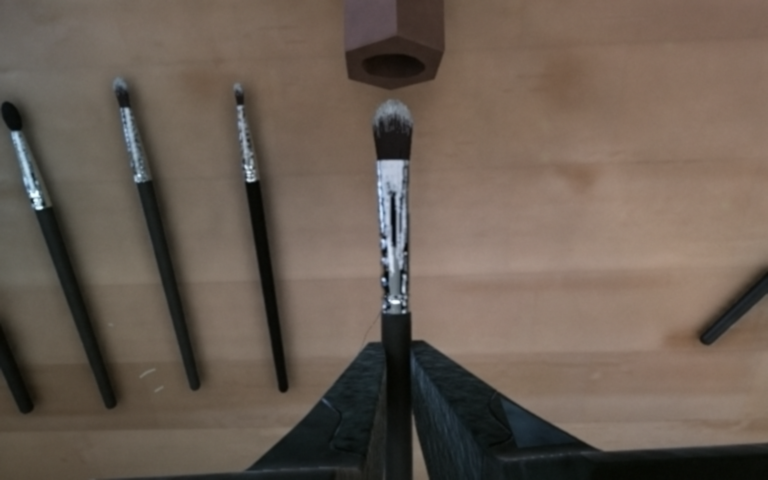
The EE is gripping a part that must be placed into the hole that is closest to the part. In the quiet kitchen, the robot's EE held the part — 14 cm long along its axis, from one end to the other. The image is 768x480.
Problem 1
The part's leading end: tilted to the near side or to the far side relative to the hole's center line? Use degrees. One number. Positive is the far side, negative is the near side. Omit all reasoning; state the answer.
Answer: -8
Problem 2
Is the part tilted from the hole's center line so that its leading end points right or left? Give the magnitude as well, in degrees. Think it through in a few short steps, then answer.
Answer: Leading end at [391, 99]
50 mm back along its center line: [395, 298]
If it were straight, that would be at [394, 303]
The difference has a component of 0.7 px right
At about 4.05 px/mm, that's 0.7 / 4.05 = 0.2 mm
Its back end leans asin(0.2 / 50) = 0° that way
Answer: 0°
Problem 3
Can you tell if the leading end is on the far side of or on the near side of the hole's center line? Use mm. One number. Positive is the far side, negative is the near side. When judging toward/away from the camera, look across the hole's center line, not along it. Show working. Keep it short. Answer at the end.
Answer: Leading end at [391, 99], hole at [393, 66]
Gap along the axis ≈ 8.3 mm
Pushed straight in, it lands at [391, 66]
Its miss has a component of 0.0 px to the near side
Scale that way ≈ 2.04 px/mm
Offset = 0.0 / 2.04 = 0.0 mm
Answer: 0.0
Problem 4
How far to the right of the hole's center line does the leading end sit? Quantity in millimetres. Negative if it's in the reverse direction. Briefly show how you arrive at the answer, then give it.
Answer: Leading end at [391, 99], hole at [393, 66]
Gap along the axis ≈ 8.3 mm
Pushed straight in, it lands at [391, 66]
Its miss has a component of 1.9 px left
Scale that way ≈ 4.02 px/mm
Offset = 1.9 / 4.02 = 0.5 mm
Answer: -0.5
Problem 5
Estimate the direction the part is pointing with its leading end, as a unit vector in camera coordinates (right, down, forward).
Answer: [-0.02, -1.00, -0.07]
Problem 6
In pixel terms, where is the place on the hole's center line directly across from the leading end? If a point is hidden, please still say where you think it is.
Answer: [393, 99]
